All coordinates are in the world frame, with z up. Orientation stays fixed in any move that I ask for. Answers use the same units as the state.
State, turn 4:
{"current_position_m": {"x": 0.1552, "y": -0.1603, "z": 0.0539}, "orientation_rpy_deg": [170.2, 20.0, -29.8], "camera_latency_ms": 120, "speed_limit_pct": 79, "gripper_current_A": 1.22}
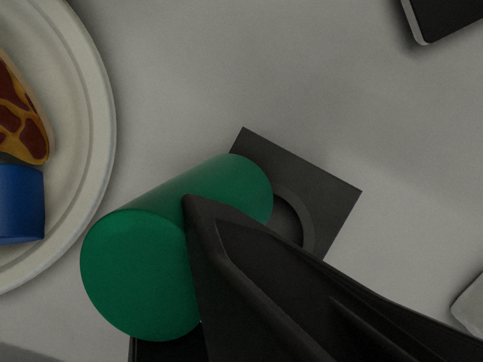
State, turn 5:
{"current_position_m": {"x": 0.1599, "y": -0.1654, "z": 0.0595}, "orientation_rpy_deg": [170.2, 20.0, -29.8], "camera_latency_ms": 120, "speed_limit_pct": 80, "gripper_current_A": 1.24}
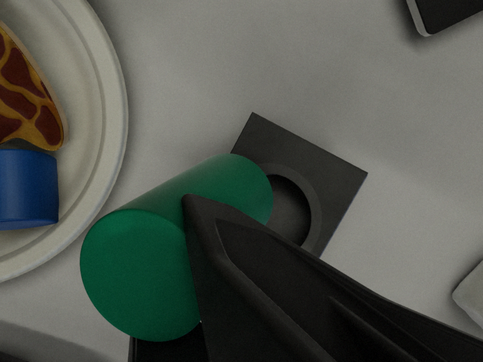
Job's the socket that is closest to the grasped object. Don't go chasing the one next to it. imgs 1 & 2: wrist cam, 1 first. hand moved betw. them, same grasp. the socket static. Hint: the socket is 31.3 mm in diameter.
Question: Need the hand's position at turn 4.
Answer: {"x": 0.1552, "y": -0.1603, "z": 0.0539}
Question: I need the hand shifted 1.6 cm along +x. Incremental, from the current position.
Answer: {"x": 0.0160, "y": 0.0000, "z": 0.0000}
